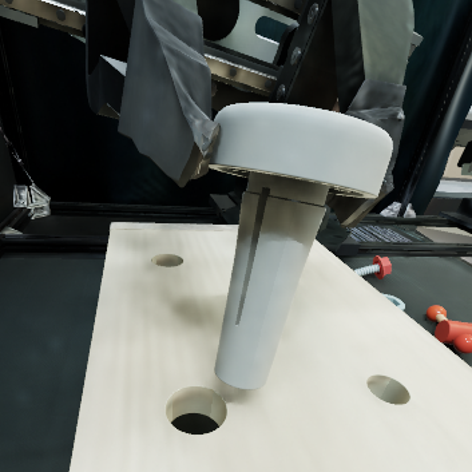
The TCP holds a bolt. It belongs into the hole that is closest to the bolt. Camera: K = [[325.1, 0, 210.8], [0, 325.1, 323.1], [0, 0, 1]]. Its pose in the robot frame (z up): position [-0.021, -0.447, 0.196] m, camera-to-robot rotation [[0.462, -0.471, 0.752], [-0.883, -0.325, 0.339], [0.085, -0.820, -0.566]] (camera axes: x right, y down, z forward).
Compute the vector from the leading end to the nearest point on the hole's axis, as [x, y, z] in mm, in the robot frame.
[-7.5, 8.0, 0.0]
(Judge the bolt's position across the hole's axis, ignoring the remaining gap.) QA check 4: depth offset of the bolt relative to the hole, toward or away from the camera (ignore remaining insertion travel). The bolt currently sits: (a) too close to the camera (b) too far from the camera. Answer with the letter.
b
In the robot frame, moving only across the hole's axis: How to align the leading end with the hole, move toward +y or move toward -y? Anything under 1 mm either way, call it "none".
+y
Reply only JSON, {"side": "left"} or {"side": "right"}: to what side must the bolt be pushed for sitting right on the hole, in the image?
{"side": "left"}
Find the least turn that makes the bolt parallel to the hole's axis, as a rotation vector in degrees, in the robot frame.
[1, -13, 0]
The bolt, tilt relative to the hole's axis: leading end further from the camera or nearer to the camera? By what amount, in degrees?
12° nearer
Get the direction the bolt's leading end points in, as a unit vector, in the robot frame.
[-0.22, -0.01, -0.97]
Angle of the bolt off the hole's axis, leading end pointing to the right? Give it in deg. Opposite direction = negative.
-4
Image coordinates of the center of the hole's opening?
(196, 408)
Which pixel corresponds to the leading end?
(240, 374)
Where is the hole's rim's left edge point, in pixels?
(165, 403)
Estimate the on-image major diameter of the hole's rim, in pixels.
62
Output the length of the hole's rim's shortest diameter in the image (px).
48
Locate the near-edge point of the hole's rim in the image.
(191, 434)
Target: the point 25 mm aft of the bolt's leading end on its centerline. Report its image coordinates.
(263, 281)
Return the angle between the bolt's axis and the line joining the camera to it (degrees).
60
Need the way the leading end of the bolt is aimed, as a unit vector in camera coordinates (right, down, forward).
[-0.18, 0.91, 0.38]
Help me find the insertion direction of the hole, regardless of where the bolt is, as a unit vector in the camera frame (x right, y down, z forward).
[-0.08, 0.82, 0.57]
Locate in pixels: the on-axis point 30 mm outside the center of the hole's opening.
(204, 313)
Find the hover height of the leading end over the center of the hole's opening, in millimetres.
10.2
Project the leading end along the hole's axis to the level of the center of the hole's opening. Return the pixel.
(235, 402)
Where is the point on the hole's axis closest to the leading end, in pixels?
(198, 380)
